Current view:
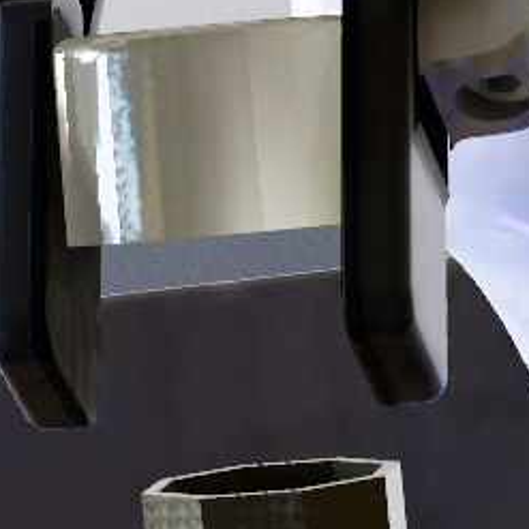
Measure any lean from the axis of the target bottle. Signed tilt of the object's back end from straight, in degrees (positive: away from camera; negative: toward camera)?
+4.0°
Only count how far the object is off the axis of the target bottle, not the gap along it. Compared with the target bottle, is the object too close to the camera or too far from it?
Too far
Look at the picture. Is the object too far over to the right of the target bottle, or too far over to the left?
left
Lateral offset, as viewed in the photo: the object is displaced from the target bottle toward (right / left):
Left
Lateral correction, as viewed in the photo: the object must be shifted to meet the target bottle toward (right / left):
Right
